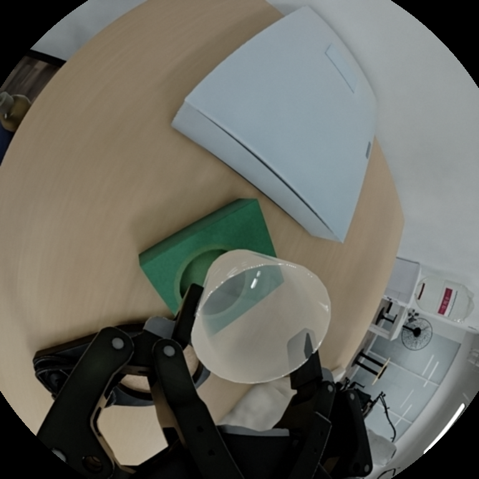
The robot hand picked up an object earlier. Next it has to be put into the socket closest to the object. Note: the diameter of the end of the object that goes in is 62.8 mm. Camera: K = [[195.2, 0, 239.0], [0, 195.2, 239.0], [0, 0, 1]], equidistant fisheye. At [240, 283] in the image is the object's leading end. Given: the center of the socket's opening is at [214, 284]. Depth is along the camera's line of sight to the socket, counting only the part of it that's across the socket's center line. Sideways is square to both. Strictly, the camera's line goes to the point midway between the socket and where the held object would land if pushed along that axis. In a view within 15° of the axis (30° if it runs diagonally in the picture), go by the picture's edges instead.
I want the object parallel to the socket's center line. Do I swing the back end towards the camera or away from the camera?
Away

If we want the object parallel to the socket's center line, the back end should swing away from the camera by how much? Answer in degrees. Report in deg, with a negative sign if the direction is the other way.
19

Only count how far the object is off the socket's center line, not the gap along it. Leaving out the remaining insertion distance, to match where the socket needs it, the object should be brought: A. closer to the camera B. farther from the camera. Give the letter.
A
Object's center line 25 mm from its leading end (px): [245, 293]
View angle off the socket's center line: 33°
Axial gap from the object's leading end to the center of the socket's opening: 17.7 mm
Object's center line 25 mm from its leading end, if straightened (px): [256, 295]
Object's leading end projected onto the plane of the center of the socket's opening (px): [230, 276]
